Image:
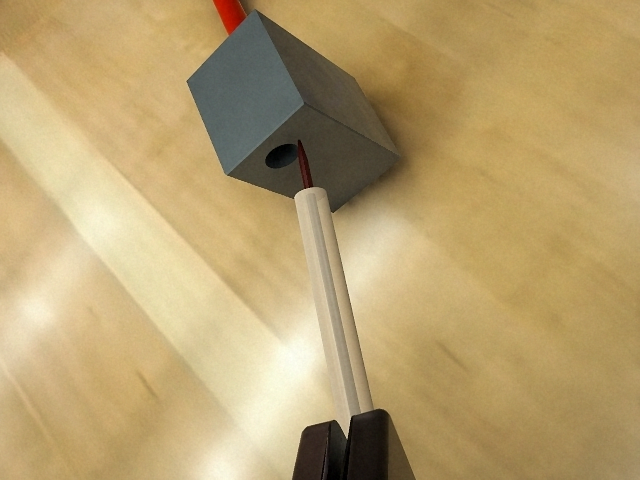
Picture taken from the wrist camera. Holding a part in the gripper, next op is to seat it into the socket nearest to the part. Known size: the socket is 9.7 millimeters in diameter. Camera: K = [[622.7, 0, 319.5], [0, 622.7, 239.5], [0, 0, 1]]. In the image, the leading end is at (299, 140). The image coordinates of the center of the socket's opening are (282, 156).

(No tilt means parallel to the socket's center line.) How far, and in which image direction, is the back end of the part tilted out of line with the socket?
12.7° to the left

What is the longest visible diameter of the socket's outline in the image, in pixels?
37 px

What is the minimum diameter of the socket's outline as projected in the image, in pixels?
21 px

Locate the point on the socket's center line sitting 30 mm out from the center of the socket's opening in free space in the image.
(326, 249)

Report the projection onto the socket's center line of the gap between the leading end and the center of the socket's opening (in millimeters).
1.3 mm

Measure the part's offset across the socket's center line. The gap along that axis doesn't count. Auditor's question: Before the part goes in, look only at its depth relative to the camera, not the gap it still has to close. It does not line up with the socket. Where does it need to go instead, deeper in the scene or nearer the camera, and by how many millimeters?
Deeper in the scene, 5.0 mm

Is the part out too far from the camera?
No

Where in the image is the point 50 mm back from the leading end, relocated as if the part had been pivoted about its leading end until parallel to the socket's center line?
(383, 309)

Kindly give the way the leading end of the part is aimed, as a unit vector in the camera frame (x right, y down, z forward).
[-0.19, -0.90, 0.39]

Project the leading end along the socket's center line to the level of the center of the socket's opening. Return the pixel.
(297, 136)

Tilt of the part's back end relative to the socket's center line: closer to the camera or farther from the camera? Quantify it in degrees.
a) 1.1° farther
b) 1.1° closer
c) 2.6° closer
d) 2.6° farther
d
